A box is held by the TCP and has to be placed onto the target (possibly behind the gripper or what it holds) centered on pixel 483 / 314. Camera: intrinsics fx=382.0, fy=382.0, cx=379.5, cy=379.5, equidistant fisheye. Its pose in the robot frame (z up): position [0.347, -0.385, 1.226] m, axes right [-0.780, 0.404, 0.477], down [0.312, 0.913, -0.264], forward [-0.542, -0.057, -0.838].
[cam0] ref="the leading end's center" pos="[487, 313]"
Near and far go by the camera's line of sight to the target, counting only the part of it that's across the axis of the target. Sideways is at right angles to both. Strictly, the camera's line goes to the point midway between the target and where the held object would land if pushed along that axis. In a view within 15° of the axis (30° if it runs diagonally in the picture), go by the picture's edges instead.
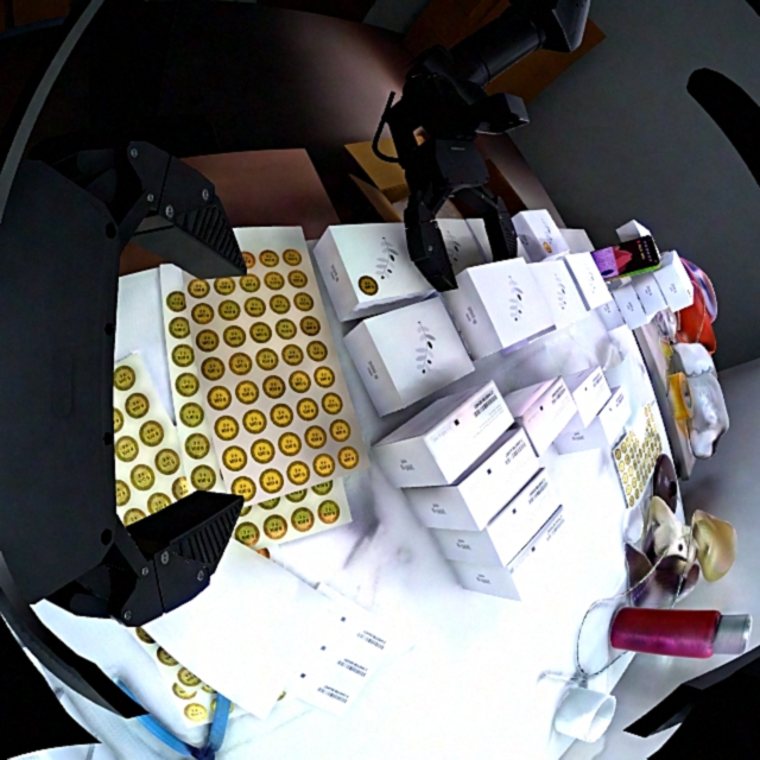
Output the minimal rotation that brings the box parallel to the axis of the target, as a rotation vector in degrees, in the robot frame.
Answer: [1, -3, 0]
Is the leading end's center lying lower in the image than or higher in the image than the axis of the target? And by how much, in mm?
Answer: Lower, 0.4 mm
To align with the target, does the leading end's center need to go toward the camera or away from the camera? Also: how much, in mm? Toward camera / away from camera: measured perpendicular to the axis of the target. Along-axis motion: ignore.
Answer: Can't tell exactly from this view: somewhere between 4.0 mm toward and 6.0 mm away. A closer look or another angle would help.
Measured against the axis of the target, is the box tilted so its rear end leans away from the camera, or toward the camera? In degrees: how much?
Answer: Toward, 3.5°
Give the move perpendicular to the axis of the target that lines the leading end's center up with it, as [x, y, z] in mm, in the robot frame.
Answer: [1.1, -0.2, 0.0]
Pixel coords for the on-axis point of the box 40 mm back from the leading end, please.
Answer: [510, 300]
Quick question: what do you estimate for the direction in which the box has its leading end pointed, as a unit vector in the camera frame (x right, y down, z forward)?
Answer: [-0.44, 0.23, 0.87]
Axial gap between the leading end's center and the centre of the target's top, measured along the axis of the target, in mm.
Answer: 4.6 mm
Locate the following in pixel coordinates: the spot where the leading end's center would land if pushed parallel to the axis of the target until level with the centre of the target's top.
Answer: [484, 314]
